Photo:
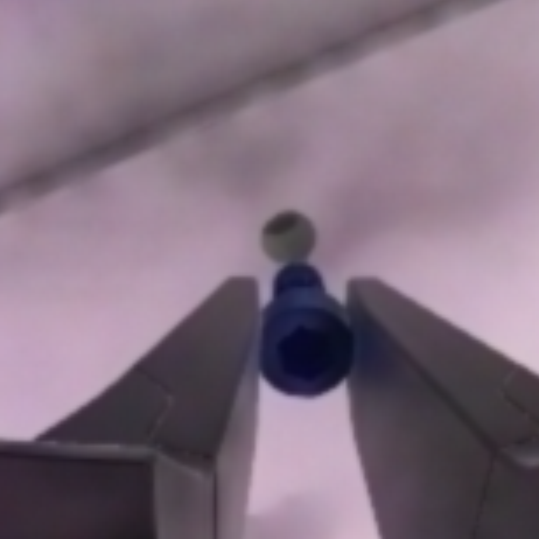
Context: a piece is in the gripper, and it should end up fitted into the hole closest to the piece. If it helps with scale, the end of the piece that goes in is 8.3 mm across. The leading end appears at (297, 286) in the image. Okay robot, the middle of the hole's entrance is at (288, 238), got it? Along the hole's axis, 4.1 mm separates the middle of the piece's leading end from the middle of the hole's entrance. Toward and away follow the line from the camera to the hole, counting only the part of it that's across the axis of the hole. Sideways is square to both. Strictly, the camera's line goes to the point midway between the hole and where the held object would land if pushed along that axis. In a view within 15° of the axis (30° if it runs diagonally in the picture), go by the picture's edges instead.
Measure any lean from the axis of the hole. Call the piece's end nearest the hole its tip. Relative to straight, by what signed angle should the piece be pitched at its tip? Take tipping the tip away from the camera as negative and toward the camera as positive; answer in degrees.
+8°

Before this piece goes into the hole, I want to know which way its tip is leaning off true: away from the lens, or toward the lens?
Away from the lens
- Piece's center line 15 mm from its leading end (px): (300, 319)
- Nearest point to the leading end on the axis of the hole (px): (293, 247)
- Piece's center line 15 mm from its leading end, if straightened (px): (316, 327)
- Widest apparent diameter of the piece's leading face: 53 px
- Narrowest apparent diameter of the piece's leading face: 49 px
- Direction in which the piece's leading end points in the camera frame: [0.01, -0.15, 0.99]

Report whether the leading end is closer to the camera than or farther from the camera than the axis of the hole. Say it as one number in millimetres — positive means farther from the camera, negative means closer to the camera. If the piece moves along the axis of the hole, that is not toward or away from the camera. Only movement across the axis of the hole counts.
6.6
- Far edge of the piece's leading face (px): (308, 309)
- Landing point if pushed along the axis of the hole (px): (293, 276)

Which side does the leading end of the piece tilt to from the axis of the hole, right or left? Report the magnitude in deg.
6° right

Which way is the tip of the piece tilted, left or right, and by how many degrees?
Right, 6 degrees
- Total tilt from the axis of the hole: 10°
